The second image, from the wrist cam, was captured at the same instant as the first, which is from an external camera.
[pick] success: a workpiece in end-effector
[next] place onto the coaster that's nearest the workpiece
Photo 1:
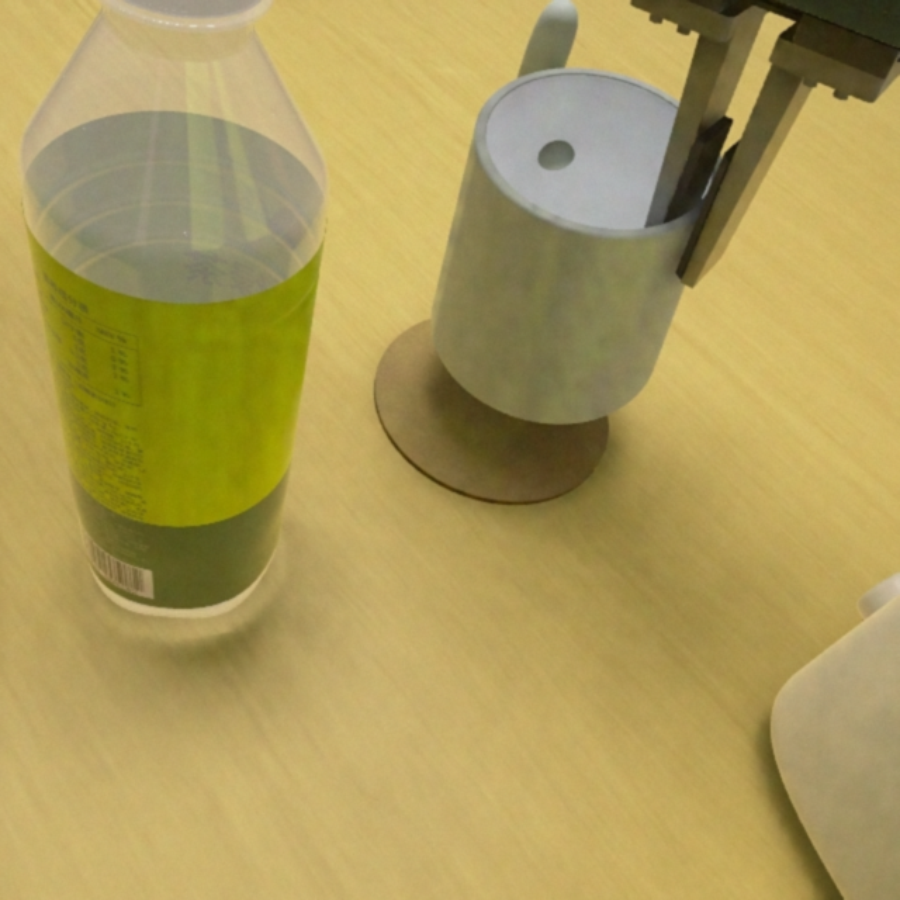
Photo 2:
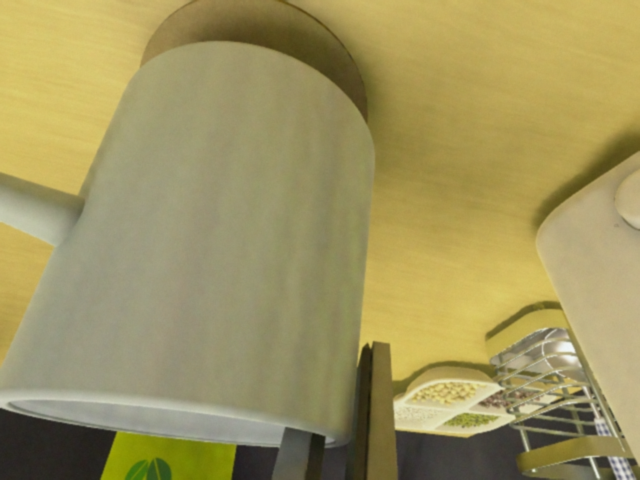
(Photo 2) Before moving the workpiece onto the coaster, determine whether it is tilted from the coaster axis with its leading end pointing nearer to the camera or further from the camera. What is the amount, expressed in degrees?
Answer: 8° nearer

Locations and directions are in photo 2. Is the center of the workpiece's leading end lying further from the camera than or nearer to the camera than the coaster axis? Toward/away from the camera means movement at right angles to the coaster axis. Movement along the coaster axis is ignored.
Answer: nearer

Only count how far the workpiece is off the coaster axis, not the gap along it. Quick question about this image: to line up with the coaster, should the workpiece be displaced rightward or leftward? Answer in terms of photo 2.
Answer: It should be displaced leftward.
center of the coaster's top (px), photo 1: (494, 400)
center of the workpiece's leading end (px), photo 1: (543, 331)
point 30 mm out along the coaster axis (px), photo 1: (514, 351)
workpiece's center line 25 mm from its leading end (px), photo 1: (557, 287)
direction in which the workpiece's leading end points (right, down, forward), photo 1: [-0.11, 0.53, 0.84]
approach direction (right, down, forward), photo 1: [-0.22, 0.59, 0.78]
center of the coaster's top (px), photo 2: (255, 122)
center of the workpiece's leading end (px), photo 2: (252, 158)
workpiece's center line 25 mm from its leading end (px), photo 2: (238, 213)
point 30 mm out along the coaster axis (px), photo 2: (245, 164)
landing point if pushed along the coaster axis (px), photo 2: (265, 103)
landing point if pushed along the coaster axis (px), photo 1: (516, 394)
